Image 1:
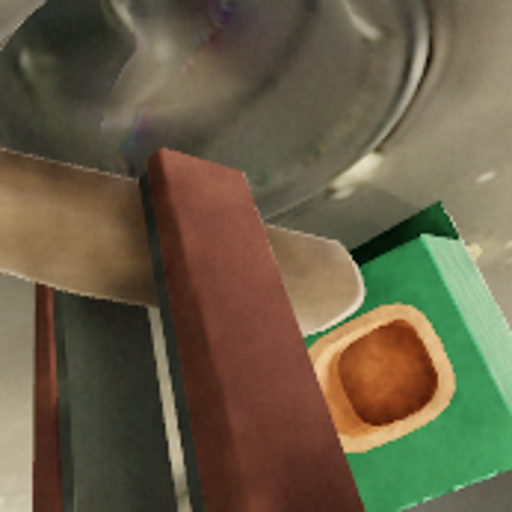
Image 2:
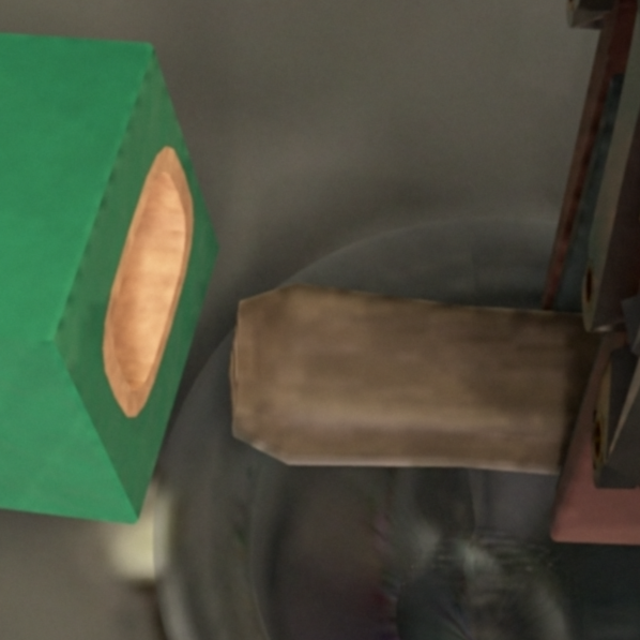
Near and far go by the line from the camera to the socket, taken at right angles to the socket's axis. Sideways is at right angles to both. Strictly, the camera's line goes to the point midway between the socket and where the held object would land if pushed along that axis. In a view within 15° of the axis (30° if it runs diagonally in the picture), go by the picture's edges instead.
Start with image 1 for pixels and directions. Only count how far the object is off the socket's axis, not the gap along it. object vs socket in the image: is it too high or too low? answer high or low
high
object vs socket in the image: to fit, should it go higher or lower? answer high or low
low
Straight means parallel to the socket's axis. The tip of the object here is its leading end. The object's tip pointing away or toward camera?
toward
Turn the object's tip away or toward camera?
away
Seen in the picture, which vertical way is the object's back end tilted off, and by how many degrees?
Up, 12°
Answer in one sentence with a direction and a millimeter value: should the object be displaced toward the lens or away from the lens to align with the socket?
It should be displaced 1.8 mm toward the lens.
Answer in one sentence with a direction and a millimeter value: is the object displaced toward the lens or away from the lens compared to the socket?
It is displaced 1.8 mm away from the lens.
